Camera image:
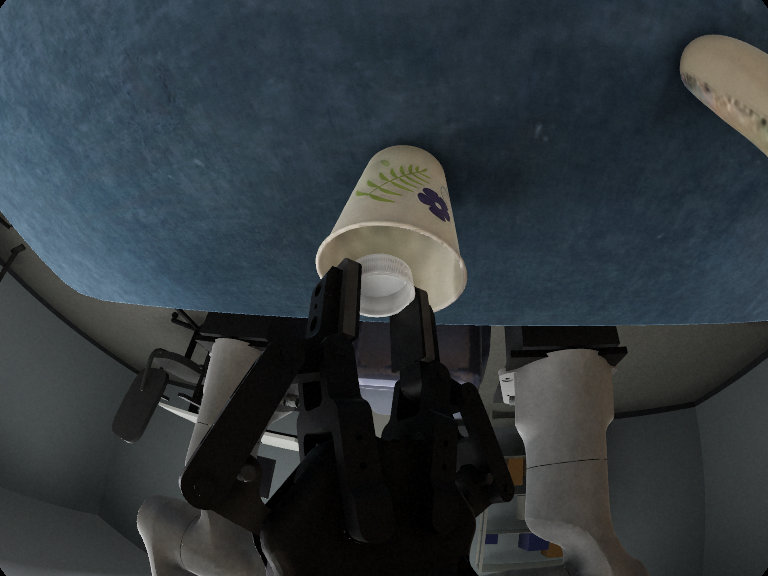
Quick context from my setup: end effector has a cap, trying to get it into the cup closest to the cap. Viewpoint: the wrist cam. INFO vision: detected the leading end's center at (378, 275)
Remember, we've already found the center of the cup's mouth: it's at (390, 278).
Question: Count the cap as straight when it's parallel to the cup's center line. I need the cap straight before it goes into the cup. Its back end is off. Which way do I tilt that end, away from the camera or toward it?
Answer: Away from the camera.
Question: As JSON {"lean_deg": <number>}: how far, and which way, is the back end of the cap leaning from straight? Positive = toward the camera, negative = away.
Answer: {"lean_deg": 5}
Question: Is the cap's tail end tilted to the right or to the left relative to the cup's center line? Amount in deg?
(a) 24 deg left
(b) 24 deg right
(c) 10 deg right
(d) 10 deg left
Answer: c
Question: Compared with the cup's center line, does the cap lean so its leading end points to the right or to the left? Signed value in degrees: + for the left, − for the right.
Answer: +10
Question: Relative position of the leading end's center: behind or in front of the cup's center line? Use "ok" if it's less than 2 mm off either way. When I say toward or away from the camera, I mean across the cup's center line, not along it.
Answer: in front
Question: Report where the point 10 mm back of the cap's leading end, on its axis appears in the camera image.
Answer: (379, 291)
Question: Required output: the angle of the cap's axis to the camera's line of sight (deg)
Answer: 48
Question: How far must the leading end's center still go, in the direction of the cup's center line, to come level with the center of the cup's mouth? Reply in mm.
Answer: 3.0 mm
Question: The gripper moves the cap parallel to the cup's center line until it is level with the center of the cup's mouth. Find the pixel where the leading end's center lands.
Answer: (378, 270)
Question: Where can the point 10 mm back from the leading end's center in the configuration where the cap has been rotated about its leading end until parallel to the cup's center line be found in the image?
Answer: (374, 292)
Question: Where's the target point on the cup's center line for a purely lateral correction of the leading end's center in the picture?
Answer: (389, 283)
